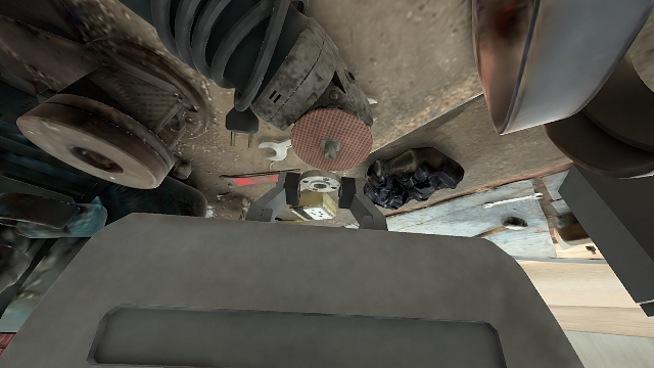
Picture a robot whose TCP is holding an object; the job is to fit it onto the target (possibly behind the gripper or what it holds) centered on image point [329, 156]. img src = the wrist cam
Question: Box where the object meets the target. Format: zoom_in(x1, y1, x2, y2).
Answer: zoom_in(250, 110, 360, 220)
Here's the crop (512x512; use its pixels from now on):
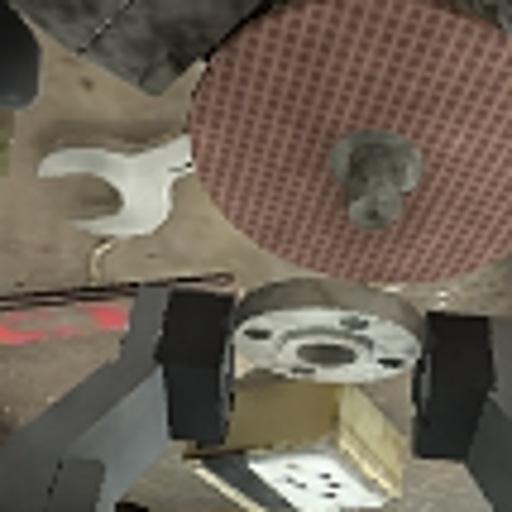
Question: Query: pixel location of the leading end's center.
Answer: [329, 320]
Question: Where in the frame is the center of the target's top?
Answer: [371, 214]
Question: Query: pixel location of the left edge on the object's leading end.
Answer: [235, 312]
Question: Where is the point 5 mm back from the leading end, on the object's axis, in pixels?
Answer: [327, 349]
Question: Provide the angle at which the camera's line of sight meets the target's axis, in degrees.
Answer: 47°
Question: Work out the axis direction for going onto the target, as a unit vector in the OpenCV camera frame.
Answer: [0.10, -0.82, 0.57]
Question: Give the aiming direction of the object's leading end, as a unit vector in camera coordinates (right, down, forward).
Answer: [0.06, -0.92, 0.39]
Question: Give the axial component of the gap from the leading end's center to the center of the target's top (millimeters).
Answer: 15 mm
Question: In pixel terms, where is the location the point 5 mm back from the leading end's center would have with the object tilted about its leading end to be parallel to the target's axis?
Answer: [325, 345]
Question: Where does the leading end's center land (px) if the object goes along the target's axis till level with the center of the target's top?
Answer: [339, 250]
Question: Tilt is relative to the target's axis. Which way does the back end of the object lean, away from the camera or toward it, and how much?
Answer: Away from the camera, 12 degrees.
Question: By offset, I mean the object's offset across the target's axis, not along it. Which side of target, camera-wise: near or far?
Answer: Far.
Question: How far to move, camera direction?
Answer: 10 mm toward the camera.
